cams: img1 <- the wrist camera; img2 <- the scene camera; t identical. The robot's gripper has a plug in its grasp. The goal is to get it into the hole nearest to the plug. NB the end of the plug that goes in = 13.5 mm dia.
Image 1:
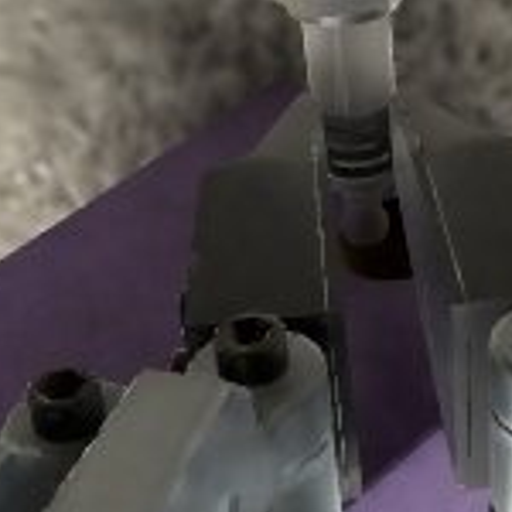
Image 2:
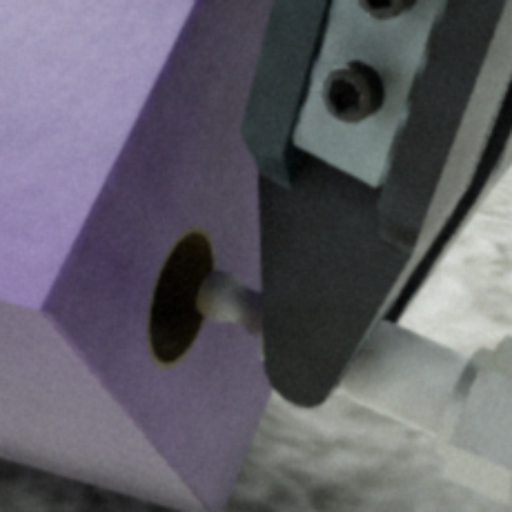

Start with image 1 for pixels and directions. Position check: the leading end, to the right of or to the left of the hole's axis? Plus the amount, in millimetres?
left, 4 mm
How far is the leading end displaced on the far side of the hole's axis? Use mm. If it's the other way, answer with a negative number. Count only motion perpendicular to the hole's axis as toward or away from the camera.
1
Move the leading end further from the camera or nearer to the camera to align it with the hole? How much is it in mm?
nearer, 1 mm
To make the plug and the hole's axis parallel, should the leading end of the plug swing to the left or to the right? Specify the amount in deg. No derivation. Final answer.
right, 6 degrees
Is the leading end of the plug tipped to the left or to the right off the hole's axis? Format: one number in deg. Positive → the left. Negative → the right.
6
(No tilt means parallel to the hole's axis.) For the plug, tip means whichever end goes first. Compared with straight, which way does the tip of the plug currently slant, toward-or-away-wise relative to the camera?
Toward the camera
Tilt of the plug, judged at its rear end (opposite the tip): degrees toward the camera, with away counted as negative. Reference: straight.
-5°
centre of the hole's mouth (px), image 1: (396, 237)
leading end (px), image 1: (365, 233)
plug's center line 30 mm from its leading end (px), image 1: (347, 31)
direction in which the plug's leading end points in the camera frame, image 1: [0.12, 0.86, 0.49]
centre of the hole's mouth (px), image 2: (182, 298)
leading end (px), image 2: (209, 291)
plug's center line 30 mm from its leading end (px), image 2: (430, 386)
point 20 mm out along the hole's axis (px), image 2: (341, 341)
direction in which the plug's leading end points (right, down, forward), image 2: [-0.91, -0.39, 0.14]
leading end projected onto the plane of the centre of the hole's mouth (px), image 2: (198, 288)
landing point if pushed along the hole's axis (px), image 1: (367, 240)
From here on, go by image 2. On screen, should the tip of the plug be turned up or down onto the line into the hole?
down
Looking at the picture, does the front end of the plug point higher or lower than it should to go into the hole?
higher
